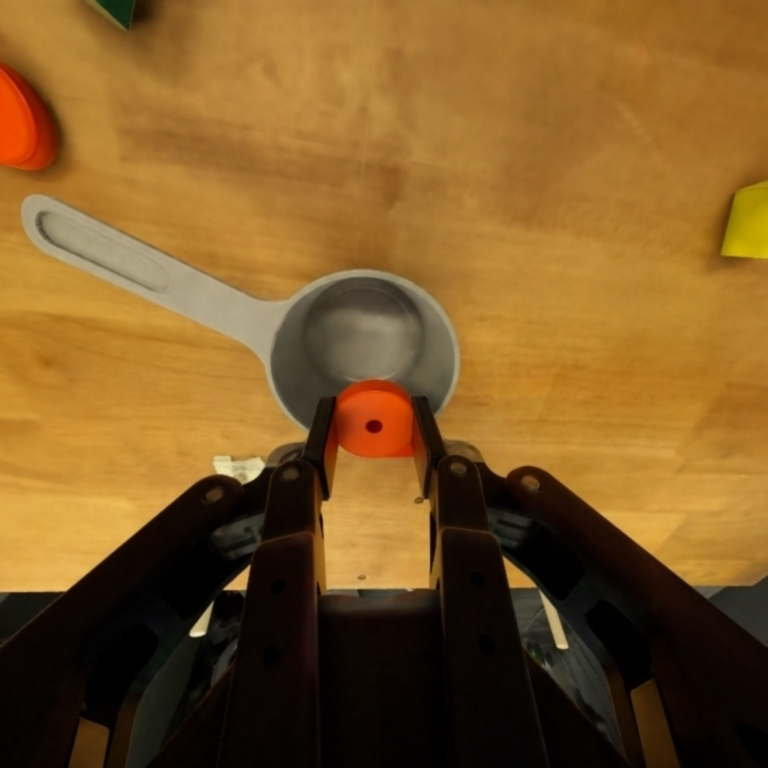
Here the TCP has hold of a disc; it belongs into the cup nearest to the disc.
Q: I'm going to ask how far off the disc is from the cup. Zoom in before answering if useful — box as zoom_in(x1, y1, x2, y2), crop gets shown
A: zoom_in(110, 140, 500, 530)
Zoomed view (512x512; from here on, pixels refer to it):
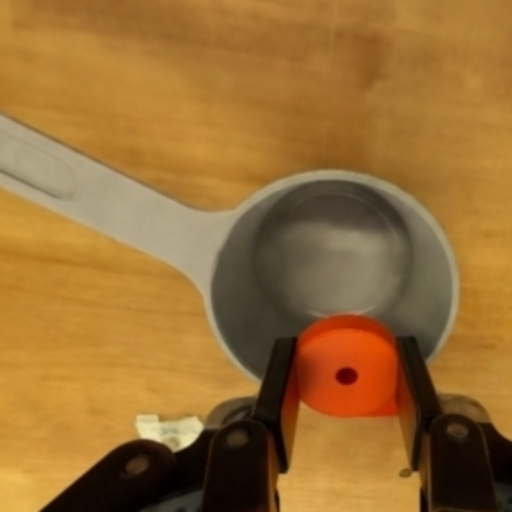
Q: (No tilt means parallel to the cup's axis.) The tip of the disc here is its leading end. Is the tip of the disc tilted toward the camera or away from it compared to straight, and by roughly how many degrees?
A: Toward the camera, 4°
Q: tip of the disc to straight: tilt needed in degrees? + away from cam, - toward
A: +4°
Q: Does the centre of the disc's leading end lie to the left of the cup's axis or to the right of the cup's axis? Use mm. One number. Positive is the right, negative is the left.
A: 3.4
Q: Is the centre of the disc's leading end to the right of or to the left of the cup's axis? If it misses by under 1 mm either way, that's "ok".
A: right
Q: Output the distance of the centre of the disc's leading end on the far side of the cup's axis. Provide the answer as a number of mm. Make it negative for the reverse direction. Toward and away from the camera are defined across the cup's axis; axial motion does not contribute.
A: 17.1
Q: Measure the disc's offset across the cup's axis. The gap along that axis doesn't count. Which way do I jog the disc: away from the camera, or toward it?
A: toward
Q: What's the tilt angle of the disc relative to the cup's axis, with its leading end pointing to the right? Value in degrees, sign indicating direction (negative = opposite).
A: 1
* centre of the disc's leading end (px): [347, 359]
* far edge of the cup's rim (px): [339, 401]
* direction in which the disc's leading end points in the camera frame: [-0.04, -0.51, 0.86]
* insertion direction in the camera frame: [-0.07, -0.46, 0.89]
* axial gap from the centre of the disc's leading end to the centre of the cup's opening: 6.1 mm
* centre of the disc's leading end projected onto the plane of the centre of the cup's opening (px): [346, 350]
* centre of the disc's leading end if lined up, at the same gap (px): [335, 315]
